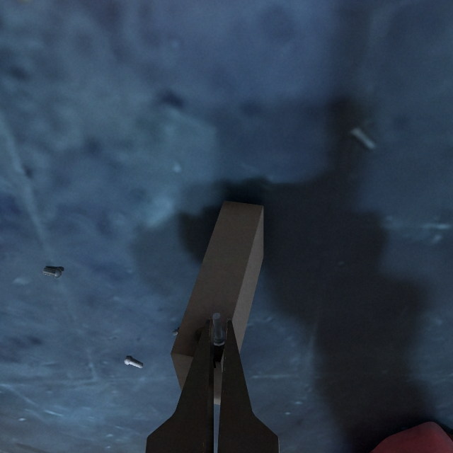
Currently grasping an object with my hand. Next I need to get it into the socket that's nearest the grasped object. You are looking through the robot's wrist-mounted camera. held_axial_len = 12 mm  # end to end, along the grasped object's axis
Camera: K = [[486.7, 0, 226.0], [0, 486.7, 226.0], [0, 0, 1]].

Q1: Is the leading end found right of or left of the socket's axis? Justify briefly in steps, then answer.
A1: Leading end at (219, 341), socket at (204, 335)
Gap along the axis ≈ 0.8 mm
Pushed straight in, it lands at (219, 342)
Its miss has a component of 14.2 px right
Scale that way ≈ 3.55 px/mm
Offset = 14.2 / 3.55 = 4.0 mm
So: Right
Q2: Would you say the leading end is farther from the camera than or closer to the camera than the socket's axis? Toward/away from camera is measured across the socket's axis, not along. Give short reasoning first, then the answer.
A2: Leading end at (219, 341), socket at (204, 335)
Gap along the axis ≈ 0.8 mm
Pushed straight in, it lands at (219, 342)
Its miss has a component of 9.6 px closer to the camera
Scale that way ≈ 3.14 px/mm
Offset = 9.6 / 3.14 = 3.1 mm
So: Closer
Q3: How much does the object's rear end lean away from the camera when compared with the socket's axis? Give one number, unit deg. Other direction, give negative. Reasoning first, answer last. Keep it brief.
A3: If it were straight, the object would be seen about 30° from end-on
It's seen about 36° from end-on
Its rear end leans 36 - 30 = 6° farther from the camera, so its leading end points closer to the camera
So: +6
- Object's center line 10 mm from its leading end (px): (216, 319)
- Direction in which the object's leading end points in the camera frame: [0.06, 0.75, 0.66]
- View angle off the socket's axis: 31°
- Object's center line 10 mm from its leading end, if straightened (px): (216, 322)
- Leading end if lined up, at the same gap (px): (203, 334)
